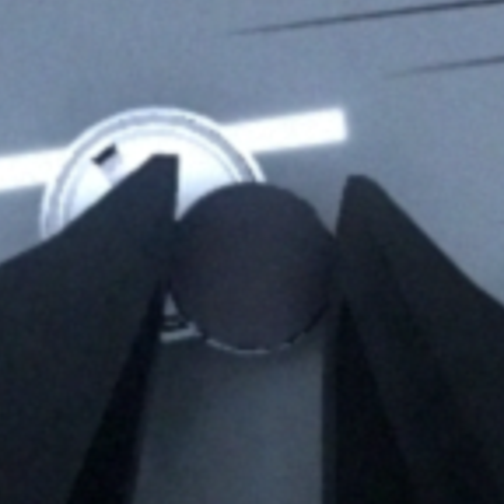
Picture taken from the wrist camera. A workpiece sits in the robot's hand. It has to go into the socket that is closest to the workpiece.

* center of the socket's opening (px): (153, 219)
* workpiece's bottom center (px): (250, 269)
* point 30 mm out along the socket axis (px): (133, 191)
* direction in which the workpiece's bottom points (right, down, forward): [-0.06, 0.29, 0.96]
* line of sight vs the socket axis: 6°

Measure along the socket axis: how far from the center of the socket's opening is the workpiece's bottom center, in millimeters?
Unclear from nearly end-on: about 0 to 8 mm. A look from the side would help.
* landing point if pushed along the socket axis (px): (249, 270)

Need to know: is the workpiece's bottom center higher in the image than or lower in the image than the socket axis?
lower

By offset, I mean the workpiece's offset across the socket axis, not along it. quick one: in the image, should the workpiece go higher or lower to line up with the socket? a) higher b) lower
a

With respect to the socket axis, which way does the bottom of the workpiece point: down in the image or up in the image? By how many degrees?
Hard to tell from this view: somewhere between 5° down and 36° down. I'd look again from closer, or from another side.
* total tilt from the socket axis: 10°
